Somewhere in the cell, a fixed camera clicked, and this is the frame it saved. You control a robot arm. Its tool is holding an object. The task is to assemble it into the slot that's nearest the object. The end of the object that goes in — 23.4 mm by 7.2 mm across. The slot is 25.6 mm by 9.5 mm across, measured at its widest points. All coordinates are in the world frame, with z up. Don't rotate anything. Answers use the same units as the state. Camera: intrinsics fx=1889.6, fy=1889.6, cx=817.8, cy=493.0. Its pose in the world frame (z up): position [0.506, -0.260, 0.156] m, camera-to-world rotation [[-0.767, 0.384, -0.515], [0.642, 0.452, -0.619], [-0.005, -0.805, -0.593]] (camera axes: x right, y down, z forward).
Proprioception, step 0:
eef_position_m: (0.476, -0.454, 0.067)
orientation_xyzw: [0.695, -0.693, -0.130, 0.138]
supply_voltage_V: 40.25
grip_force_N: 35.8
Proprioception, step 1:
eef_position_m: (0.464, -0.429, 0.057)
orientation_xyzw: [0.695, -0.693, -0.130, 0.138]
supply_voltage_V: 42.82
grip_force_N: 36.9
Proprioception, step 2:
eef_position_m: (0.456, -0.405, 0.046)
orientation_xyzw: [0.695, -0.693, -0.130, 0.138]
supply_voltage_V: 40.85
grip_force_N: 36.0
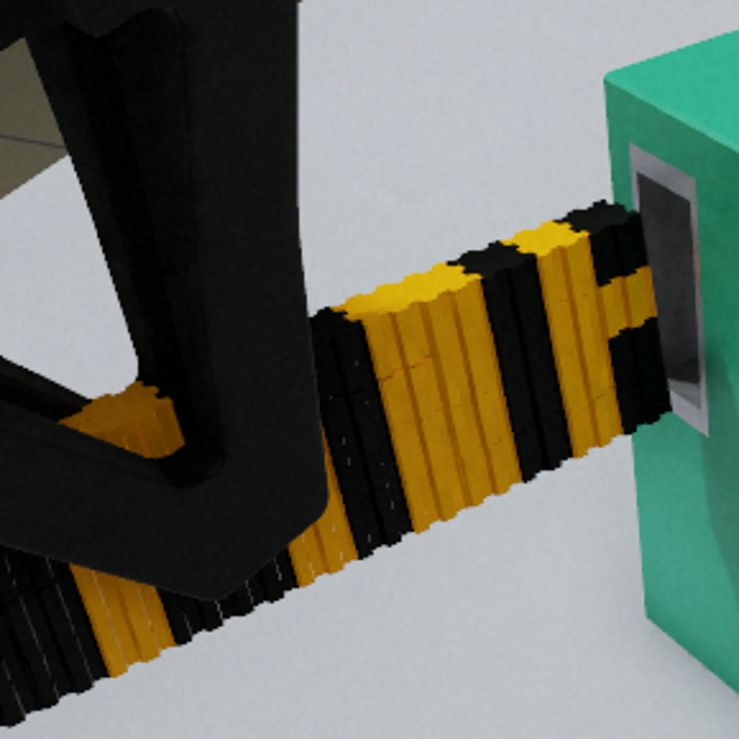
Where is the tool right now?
(0.456, -0.405, 0.046)

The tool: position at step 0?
(0.476, -0.454, 0.067)

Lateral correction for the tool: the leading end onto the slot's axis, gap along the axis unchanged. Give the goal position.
(0.456, -0.405, 0.046)

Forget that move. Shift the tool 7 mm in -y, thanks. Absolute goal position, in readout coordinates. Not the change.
(0.456, -0.412, 0.046)
